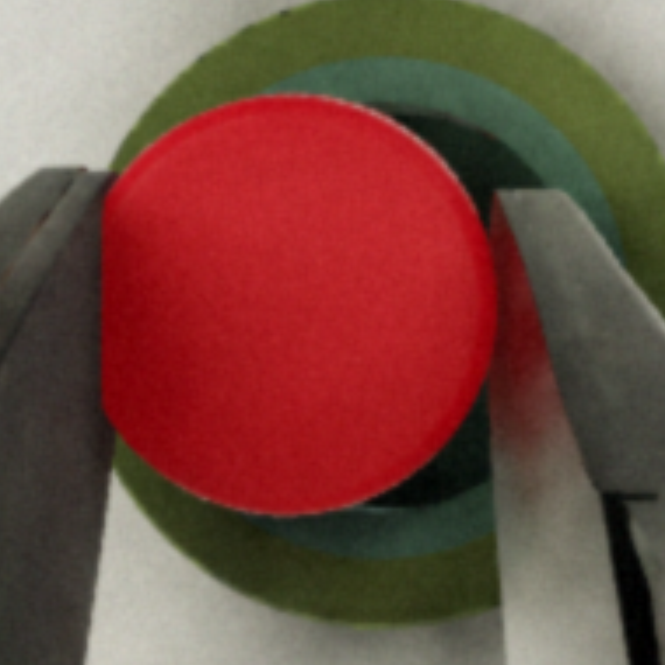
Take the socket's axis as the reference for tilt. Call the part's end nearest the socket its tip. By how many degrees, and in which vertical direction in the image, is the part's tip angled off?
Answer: 8° up
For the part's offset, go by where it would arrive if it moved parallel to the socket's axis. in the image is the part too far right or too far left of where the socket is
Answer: too far left
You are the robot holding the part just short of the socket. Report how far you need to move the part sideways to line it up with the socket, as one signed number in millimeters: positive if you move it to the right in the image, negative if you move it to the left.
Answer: +4 mm
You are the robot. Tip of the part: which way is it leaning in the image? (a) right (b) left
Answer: b
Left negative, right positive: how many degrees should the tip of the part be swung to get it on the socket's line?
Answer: 10°
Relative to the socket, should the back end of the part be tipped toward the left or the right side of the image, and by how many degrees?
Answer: Toward the left side, 10 degrees
